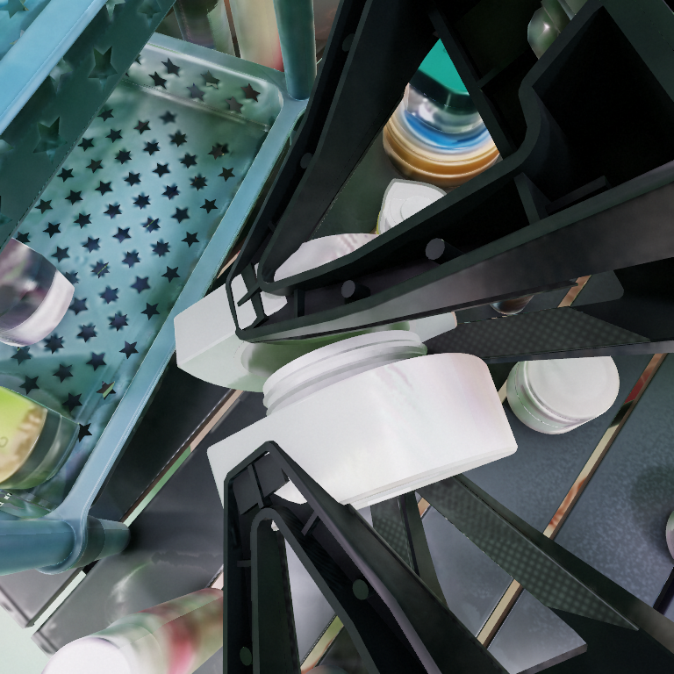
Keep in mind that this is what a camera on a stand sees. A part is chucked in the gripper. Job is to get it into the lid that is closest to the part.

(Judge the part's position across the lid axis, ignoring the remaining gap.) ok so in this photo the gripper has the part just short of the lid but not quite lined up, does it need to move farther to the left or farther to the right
farther to the left

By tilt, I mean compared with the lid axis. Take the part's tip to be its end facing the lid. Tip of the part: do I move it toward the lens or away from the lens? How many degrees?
Away from the lens, 3°

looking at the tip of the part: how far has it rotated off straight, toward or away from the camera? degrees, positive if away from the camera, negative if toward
-3°

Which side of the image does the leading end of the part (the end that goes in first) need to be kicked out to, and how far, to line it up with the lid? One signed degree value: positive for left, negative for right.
-6°
